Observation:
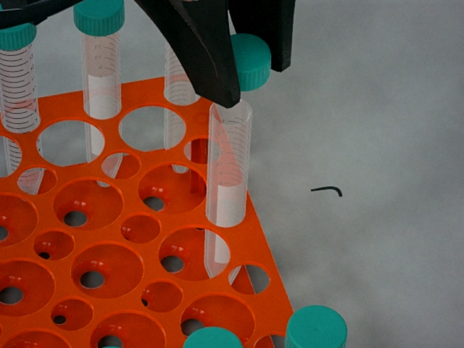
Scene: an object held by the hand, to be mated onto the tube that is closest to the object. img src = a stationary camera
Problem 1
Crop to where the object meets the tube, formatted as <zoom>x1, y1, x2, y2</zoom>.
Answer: <zoom>170, 0, 300, 130</zoom>
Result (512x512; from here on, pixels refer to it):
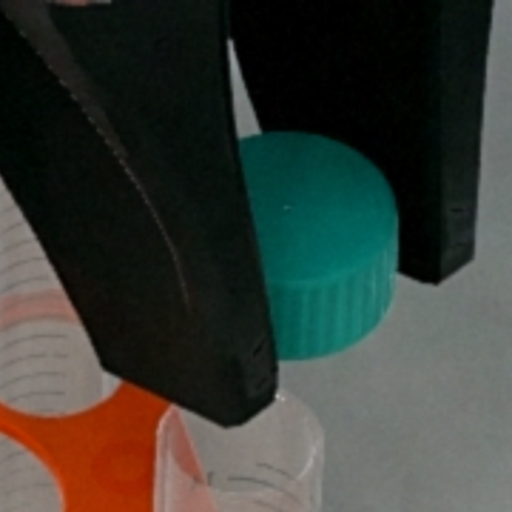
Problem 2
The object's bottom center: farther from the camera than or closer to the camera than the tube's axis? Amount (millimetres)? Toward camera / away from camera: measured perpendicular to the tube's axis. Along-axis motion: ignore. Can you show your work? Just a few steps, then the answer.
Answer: Bottom at (284, 282), tube at (240, 440)
Gap along the axis ≈ 21.0 mm
Pushed straight on, it lands at (276, 435)
Its miss has a component of 6.8 px farther from the camera
Scale that way ≈ 7.23 px/mm
Offset = 6.8 / 7.23 = 0.9 mm
Answer: Farther, 0.9 mm
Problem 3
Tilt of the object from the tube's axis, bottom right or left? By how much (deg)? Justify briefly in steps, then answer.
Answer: Bottom at (284, 282)
10 mm back along its center line: (288, 208)
If it were straight, that would be at (288, 207)
The difference has a component of 0.6 px left
At about 10.45 px/mm, that's 0.6 / 10.45 = 0.1 mm
Its upper end leans asin(0.1 / 10) = 1° that way, so its bottom points right
Answer: Right, 1°
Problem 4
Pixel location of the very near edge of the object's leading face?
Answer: (280, 363)
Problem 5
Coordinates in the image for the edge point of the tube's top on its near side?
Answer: (237, 501)
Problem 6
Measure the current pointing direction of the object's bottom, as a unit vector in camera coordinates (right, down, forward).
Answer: [-0.03, 0.66, 0.76]
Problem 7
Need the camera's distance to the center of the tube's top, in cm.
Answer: 61.1 cm
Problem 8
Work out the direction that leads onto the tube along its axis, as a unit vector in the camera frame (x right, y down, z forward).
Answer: [-0.03, 0.67, 0.74]
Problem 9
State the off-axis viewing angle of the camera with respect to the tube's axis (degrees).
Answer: 44°
